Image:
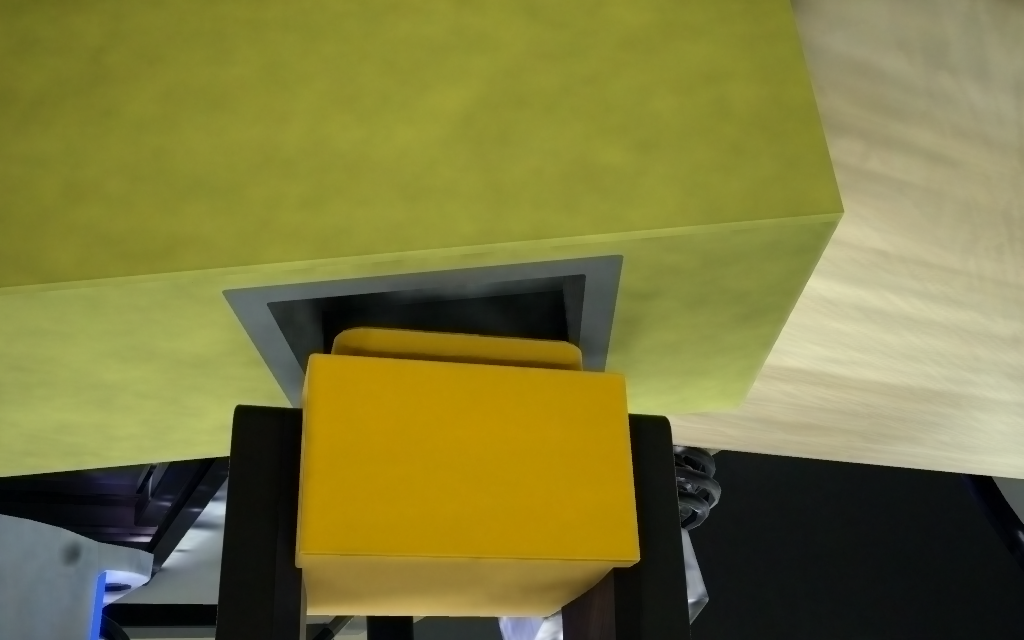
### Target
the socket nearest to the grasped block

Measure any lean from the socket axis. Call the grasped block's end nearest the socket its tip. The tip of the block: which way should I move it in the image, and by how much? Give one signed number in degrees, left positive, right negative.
3°

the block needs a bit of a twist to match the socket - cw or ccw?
ccw

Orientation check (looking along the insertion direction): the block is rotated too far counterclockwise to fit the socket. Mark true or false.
False

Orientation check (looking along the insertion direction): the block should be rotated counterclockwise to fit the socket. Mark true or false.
True

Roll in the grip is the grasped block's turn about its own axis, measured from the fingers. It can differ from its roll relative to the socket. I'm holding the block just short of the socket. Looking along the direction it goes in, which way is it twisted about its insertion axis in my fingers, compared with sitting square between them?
Clockwise

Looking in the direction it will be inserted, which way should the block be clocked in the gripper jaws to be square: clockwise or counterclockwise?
Counterclockwise

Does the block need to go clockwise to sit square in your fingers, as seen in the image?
No
